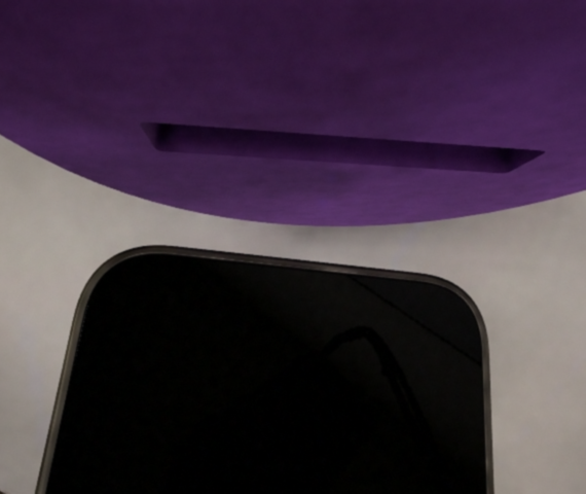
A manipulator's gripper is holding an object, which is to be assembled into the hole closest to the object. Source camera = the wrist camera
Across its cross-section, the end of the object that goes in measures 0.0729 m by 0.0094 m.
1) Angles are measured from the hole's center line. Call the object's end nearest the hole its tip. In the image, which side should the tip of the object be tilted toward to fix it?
Left
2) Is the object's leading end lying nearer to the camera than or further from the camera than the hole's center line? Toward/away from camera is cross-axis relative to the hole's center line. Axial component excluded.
Further
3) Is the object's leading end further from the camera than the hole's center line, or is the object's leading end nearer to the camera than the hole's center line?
Further
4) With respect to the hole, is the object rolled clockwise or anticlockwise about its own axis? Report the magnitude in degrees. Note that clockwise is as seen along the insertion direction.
Clockwise, 2°
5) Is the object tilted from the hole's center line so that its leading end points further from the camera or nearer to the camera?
Further
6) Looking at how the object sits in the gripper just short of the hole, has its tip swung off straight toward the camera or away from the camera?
Its tip has swung 3° away from the camera.
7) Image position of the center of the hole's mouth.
(346, 151)
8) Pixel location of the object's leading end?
(297, 262)
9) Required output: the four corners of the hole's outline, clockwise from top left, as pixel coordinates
(137, 121), (548, 151), (506, 173), (156, 151)
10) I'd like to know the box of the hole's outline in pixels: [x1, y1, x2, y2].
[137, 121, 548, 173]
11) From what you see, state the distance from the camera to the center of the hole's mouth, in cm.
7.3 cm
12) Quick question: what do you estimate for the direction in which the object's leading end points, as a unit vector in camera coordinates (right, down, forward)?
[0.09, -0.97, 0.22]
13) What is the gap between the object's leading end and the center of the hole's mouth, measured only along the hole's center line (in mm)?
21.9 mm
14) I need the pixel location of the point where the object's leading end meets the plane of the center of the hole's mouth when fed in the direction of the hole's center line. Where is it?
(300, 156)
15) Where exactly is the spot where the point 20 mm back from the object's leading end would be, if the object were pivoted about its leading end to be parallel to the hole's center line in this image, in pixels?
(295, 370)
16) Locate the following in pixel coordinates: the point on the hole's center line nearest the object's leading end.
(346, 262)
